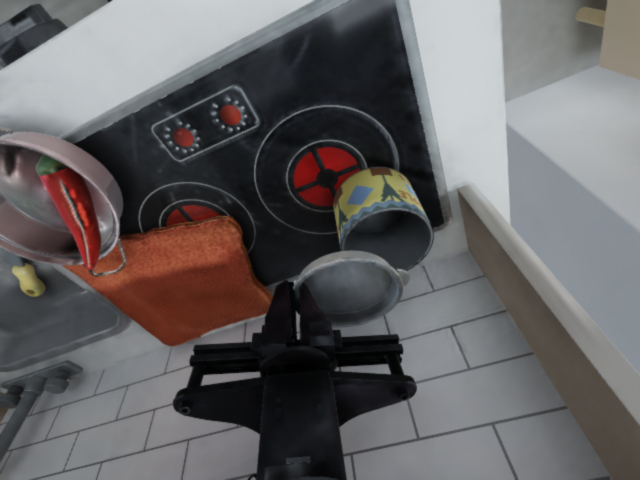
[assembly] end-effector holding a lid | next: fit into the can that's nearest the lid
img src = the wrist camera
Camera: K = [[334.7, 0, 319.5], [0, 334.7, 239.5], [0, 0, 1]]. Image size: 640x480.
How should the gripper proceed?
Swing the lid's tail end 3° closer to the camera, pivoting on its leading end. Shift the lid 31.4 mm right and 8.9 mm farther from the camera. Then guide it straight in.

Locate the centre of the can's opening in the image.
[387, 245]

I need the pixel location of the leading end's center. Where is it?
[345, 284]

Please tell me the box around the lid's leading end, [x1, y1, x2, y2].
[296, 250, 393, 311]

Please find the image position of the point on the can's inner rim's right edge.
[431, 235]

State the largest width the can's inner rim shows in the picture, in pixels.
88

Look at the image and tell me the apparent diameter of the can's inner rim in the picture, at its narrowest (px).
62

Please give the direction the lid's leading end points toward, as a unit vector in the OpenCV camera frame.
[-0.07, -0.69, 0.72]

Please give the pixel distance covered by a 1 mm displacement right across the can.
1.5

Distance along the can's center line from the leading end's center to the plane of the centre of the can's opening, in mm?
33.0 mm

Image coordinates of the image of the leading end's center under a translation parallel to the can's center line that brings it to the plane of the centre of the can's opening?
[339, 247]

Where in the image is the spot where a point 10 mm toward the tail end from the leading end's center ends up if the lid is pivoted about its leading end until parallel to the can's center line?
[347, 297]
